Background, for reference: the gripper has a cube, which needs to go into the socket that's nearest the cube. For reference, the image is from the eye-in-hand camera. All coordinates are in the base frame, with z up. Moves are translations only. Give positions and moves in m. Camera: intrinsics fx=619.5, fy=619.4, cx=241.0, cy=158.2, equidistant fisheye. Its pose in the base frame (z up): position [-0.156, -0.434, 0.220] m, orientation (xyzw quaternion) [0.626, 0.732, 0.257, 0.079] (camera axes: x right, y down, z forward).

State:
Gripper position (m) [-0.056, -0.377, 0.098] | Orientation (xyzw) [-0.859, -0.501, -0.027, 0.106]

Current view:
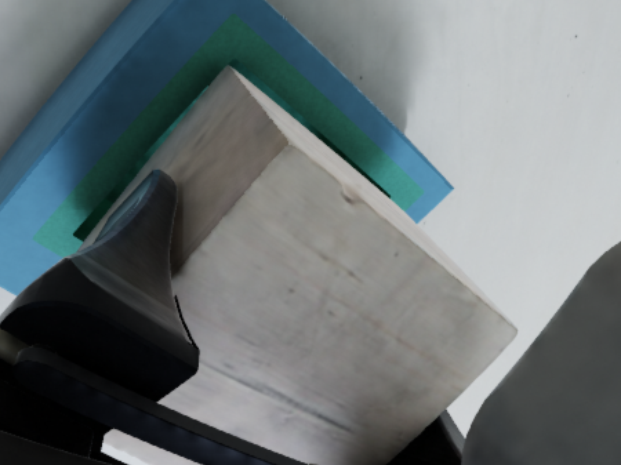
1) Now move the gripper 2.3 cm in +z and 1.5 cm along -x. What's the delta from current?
[-0.015, 0.000, 0.023]
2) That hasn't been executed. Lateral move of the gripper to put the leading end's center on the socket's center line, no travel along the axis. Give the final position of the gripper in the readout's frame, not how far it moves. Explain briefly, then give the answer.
Now at [-0.056, -0.377, 0.098]
Move by [0.001, 0.001, 0.000]
x: -0.056 + 0.001 = -0.055
y: -0.377 + 0.001 = -0.376
z: 0.098 + 0.000 = 0.098
Final answer: [-0.055, -0.376, 0.098]
